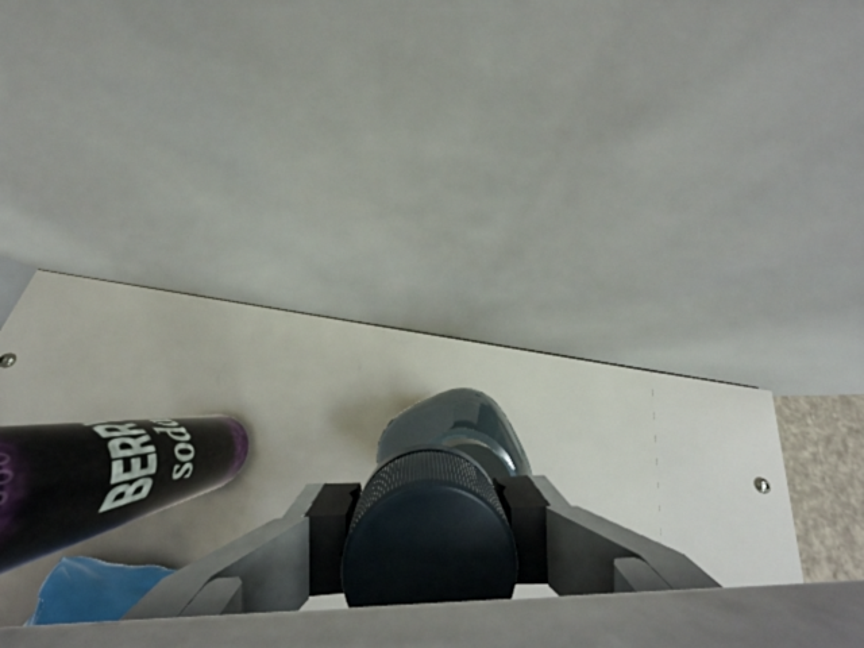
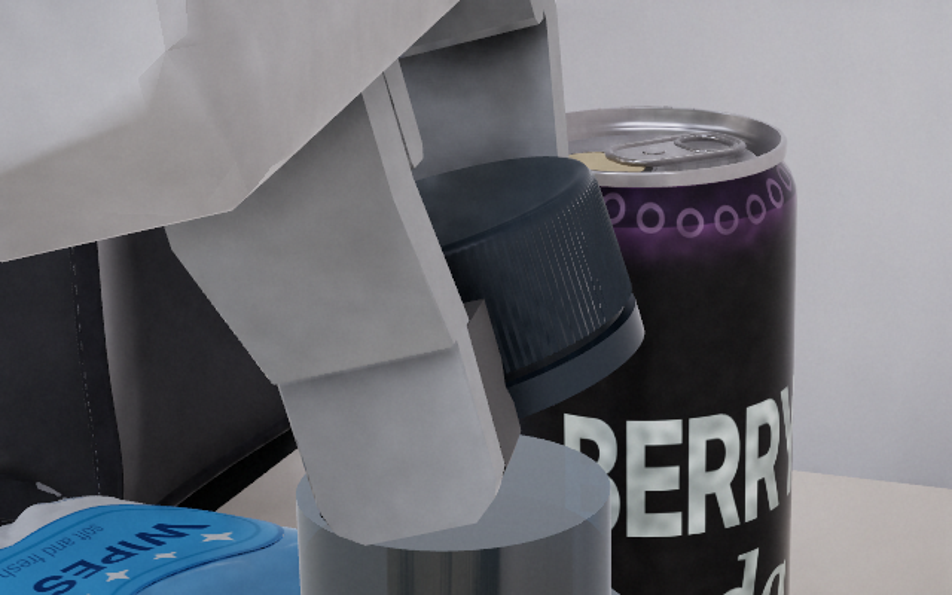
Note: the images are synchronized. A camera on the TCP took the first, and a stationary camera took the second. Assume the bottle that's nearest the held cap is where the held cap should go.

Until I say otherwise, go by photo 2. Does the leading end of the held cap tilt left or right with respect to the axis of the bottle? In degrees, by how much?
Right, 15°
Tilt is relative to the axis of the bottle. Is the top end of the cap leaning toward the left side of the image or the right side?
Left side
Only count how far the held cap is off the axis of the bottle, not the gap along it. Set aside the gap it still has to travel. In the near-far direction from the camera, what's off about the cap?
It's too far from the camera.
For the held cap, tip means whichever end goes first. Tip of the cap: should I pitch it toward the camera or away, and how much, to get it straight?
Away, 3°
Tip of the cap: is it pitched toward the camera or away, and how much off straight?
Toward, 3°
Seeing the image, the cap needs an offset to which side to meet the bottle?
The left
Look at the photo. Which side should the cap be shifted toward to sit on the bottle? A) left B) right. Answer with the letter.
A
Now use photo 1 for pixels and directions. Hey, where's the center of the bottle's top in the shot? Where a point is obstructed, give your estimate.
(470, 501)
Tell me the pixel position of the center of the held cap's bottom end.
(428, 514)
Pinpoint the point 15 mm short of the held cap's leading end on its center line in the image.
(430, 558)
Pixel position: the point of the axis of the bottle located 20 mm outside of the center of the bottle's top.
(484, 529)
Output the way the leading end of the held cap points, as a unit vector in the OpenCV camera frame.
[-0.04, 0.01, 1.00]
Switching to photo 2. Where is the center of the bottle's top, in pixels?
(453, 486)
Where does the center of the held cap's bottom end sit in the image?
(470, 378)
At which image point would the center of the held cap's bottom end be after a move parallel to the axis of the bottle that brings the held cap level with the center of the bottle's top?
(471, 441)
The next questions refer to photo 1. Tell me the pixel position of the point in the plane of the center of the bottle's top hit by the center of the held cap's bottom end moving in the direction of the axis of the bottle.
(427, 505)
